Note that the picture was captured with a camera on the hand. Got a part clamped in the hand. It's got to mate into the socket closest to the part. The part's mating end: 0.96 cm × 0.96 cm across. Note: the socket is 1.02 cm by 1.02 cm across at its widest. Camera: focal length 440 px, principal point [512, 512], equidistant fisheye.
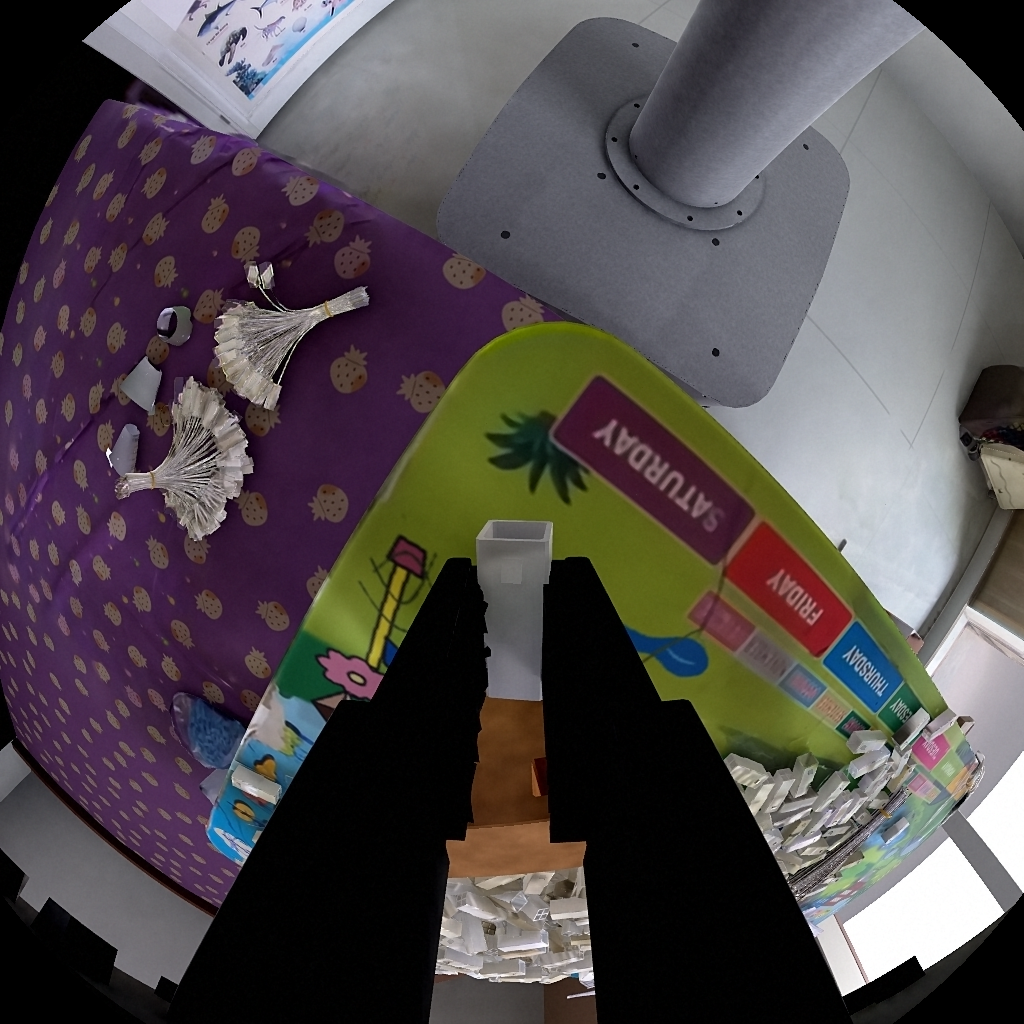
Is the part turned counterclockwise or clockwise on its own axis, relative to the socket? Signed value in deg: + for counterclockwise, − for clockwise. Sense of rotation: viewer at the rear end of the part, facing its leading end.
-8
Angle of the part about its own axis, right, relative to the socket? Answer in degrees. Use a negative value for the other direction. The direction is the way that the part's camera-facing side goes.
-8
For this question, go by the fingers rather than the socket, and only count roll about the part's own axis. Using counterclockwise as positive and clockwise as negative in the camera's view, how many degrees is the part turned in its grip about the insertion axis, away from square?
-7°
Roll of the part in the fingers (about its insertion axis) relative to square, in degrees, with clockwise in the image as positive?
7°
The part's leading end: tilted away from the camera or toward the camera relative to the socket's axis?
away
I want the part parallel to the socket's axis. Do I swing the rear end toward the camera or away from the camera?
away
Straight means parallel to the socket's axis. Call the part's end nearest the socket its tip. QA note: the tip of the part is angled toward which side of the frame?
Left
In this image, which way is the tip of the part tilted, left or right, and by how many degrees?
Left, 11 degrees
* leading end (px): [517, 682]
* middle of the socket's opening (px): [558, 773]
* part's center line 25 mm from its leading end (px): [516, 536]
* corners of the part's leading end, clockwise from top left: [495, 665], [546, 669], [542, 701], [485, 697]
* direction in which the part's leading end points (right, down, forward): [0.01, 0.97, 0.25]
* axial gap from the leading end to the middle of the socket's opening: 2.4 cm
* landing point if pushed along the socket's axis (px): [542, 777]
